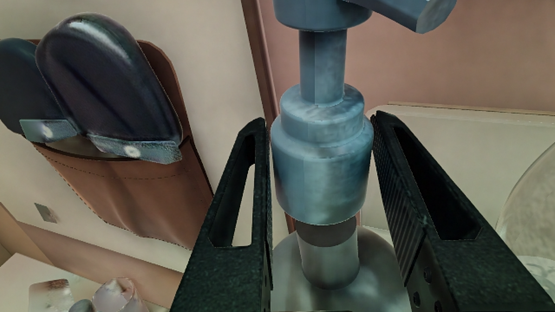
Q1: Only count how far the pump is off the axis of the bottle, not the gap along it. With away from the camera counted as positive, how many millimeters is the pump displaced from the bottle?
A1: -7 mm

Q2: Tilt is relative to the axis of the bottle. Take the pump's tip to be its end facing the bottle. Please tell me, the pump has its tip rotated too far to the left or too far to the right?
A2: Too far to the left.

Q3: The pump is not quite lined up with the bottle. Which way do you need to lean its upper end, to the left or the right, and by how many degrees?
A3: To the left, 5°
